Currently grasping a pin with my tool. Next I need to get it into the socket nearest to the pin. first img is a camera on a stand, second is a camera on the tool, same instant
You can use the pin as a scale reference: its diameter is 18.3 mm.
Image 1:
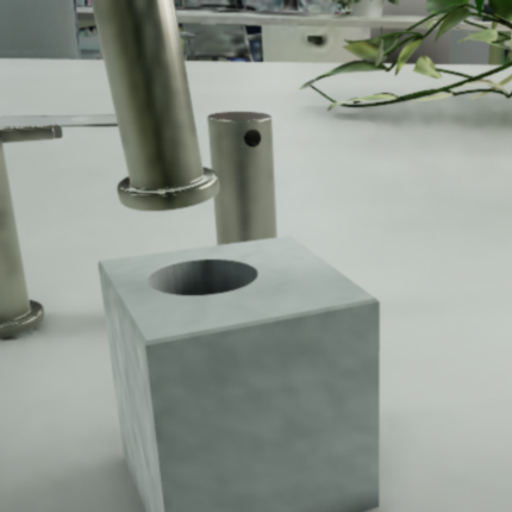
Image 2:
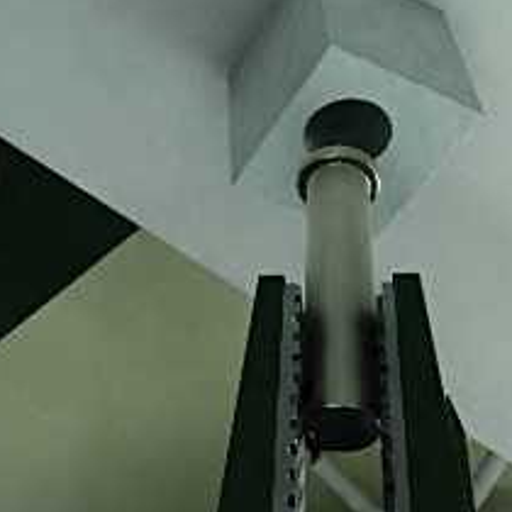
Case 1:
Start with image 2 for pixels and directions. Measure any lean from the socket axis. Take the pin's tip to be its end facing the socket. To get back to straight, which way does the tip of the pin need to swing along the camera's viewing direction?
Toward the camera
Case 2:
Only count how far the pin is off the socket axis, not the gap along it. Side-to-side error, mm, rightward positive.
-4.0 mm
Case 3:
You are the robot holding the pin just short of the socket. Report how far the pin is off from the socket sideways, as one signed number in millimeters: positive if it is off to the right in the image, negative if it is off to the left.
-4.0 mm
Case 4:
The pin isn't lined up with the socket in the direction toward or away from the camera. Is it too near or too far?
Too near
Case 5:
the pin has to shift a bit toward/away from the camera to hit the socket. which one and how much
away, 3.0 mm
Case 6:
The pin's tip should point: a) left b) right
a
